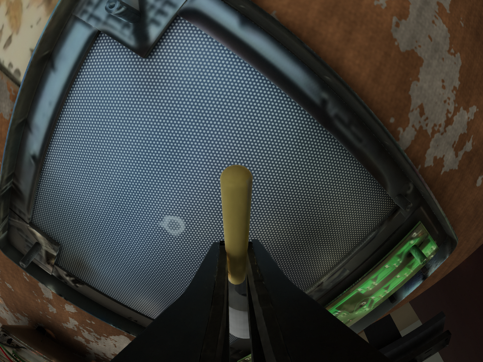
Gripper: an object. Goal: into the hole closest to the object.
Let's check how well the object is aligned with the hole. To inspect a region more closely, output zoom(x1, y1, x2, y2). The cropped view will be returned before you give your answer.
zoom(160, 210, 260, 310)
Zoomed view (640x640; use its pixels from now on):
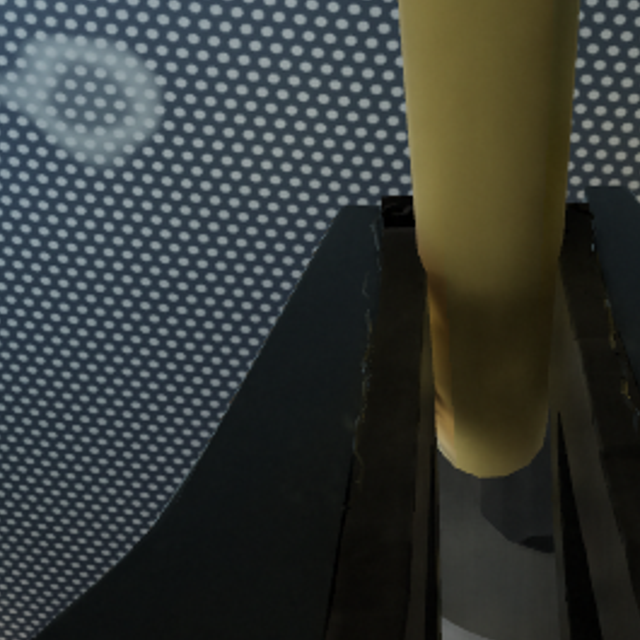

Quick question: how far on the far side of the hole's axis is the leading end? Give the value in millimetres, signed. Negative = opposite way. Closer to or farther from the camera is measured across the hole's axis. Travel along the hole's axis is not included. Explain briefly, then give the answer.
Leading end at [490, 436], hole at [556, 474]
Gap along the axis ≈ 5.9 mm
Pushed straight in, it lands at [491, 473]
Its miss has a component of 1.7 px further from the camera
Scale that way ≈ 11.6 px/mm
Offset = 1.7 / 11.6 = 0.1 mm
Answer: 0.1

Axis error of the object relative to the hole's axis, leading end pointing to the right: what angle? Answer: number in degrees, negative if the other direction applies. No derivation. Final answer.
-1

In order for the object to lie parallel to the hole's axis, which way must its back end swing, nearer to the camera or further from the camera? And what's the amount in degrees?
8° further

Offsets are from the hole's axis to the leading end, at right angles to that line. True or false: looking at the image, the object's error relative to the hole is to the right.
False

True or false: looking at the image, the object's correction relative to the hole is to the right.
True
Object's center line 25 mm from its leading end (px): [489, 280]
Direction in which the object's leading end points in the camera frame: [-0.01, 0.69, 0.72]
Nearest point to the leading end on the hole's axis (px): [557, 437]
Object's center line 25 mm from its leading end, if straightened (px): [482, 231]
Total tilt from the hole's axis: 8°
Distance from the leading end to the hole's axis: 4.8 mm
